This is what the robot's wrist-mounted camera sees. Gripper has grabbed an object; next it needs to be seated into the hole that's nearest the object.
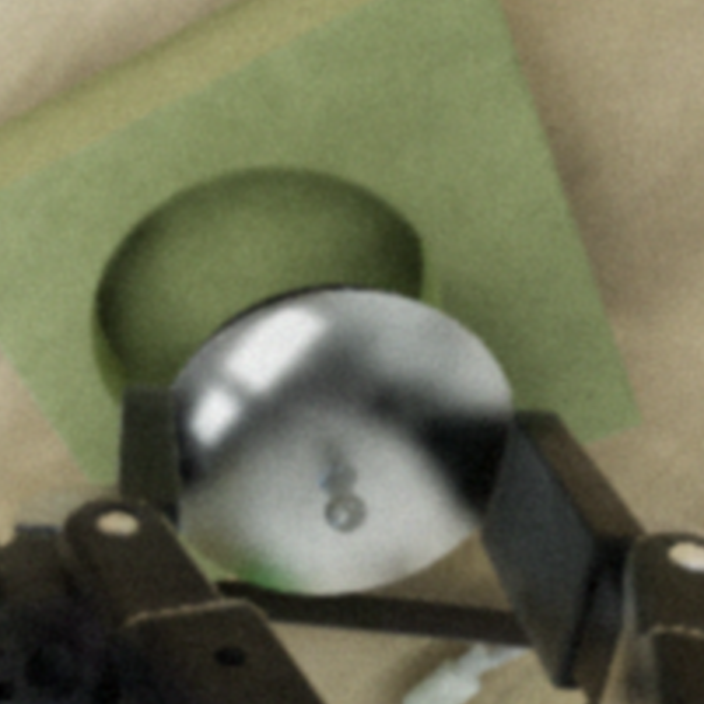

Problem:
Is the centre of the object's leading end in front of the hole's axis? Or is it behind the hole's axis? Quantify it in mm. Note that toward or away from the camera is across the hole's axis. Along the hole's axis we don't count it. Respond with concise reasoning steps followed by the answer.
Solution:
Leading end at (324, 426), hole at (263, 330)
Gap along the axis ≈ 20.4 mm
Pushed straight in, it lands at (308, 355)
Its miss has a component of 33.0 px away from the viewer
Scale that way ≈ 5.39 px/mm
Offset = 33.0 / 5.39 = 6.1 mm
Answer: 6.1 mm behind
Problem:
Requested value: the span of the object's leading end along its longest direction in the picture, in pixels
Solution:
320
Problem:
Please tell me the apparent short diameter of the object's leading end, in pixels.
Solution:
264
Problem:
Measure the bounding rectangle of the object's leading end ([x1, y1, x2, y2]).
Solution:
[168, 283, 485, 550]
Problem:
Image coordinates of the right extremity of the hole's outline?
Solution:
(440, 295)
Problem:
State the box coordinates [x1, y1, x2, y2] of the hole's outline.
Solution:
[91, 166, 440, 470]
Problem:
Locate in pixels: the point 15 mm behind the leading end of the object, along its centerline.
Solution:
(338, 483)
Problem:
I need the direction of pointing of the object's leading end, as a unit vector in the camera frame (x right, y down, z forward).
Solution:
[0.05, -0.53, 0.85]
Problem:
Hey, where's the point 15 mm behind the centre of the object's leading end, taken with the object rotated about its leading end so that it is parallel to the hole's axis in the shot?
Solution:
(337, 487)
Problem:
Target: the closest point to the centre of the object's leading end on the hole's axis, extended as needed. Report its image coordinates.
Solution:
(274, 400)
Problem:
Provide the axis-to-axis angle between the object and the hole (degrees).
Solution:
2
